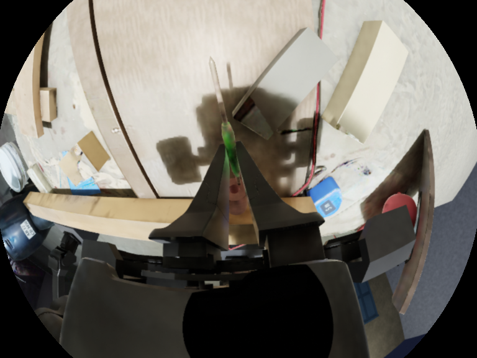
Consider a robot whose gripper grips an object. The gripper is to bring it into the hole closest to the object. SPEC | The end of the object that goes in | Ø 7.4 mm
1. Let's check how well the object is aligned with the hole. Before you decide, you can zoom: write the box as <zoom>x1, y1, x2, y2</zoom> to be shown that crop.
<zoom>180, 130, 280, 230</zoom>
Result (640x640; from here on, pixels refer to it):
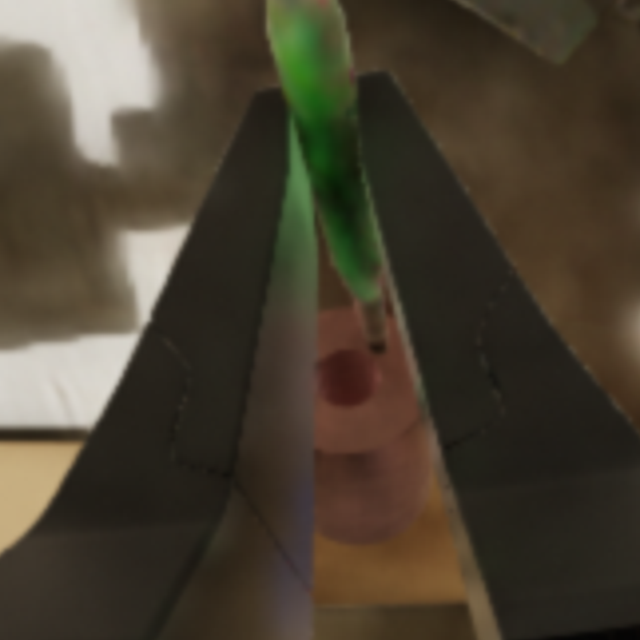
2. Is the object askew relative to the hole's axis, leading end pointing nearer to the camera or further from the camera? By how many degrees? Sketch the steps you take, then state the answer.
If it were straight, the object would be seen about 31° from end-on
It's seen about 32° from end-on
Its rear end leans 32 - 31 = 1° further from the camera, so its leading end points nearer to the camera
Answer: 1° nearer
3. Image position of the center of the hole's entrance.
(346, 377)
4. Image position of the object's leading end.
(378, 346)
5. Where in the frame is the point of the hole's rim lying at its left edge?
(313, 381)
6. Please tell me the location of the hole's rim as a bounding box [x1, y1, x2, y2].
[313, 349, 380, 407]
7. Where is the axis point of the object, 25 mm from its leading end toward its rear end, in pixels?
(355, 243)
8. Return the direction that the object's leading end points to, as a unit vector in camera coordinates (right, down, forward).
[0.12, 0.55, 0.83]
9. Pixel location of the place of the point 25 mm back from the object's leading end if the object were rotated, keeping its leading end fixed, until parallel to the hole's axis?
(370, 244)
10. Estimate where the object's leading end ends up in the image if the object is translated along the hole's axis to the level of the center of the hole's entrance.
(380, 375)
